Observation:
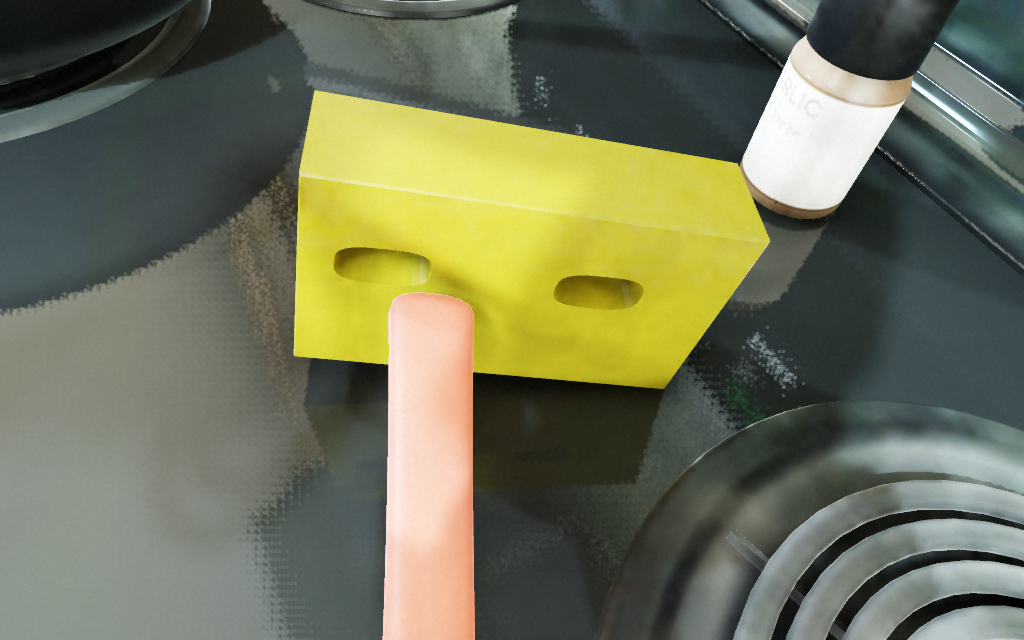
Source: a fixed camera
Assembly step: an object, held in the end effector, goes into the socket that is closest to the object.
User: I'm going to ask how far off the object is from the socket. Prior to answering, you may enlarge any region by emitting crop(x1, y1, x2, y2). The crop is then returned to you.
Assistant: crop(270, 180, 640, 550)
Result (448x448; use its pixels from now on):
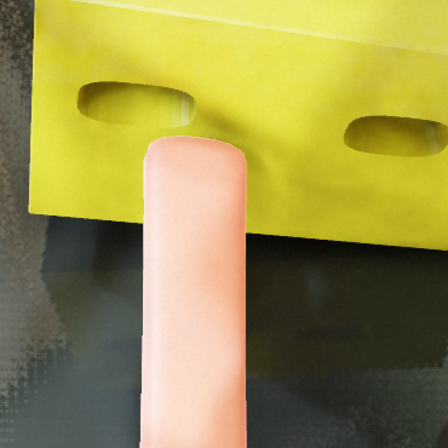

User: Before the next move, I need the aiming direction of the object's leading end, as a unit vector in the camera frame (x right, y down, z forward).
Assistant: [-0.07, -0.73, 0.68]

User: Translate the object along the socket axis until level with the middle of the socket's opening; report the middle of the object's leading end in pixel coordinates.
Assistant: [196, 123]

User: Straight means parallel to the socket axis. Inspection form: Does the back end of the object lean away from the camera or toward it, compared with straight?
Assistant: The back end leans 3.3° toward the camera.

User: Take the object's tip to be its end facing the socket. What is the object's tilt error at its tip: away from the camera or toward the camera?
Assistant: The tip is off by 3.3° away from the camera.

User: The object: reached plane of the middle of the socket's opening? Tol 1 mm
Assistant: no

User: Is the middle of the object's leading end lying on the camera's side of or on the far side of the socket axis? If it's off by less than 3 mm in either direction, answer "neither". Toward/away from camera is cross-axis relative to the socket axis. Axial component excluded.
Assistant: far side

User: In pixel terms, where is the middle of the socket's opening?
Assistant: [137, 105]

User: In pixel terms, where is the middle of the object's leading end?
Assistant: [196, 144]

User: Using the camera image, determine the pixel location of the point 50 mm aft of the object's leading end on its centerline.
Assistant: [193, 366]
